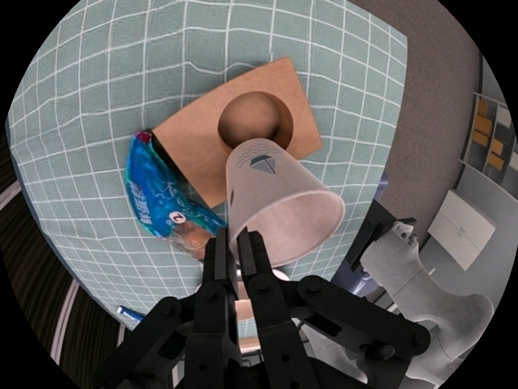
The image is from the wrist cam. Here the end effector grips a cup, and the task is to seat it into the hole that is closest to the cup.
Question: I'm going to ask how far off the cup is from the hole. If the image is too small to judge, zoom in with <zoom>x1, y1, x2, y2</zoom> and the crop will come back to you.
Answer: <zoom>150, 10, 380, 240</zoom>
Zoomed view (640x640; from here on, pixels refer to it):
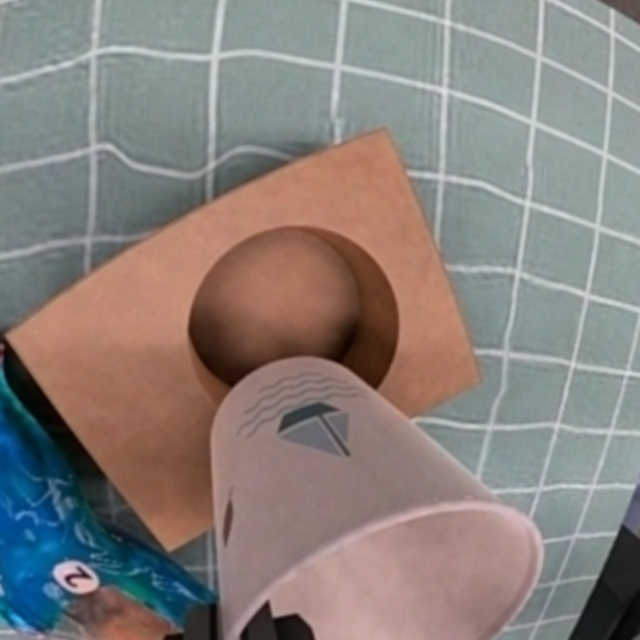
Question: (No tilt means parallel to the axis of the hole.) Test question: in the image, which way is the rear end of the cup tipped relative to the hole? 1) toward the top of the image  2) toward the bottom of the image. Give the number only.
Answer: 2
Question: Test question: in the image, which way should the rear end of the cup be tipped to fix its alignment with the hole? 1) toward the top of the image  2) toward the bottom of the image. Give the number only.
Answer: 1
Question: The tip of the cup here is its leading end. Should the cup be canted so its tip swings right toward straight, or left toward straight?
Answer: Right
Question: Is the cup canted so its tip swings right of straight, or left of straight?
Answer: Left
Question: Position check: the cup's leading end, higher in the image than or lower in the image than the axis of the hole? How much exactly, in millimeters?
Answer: Lower, 28.8 mm
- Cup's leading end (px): (292, 429)
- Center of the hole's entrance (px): (297, 333)
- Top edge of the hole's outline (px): (297, 225)
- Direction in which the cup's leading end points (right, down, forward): [-0.29, -0.66, 0.69]
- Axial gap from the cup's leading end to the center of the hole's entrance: 6.5 mm
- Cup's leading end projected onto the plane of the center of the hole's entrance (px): (288, 421)
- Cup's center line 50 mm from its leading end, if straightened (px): (337, 511)
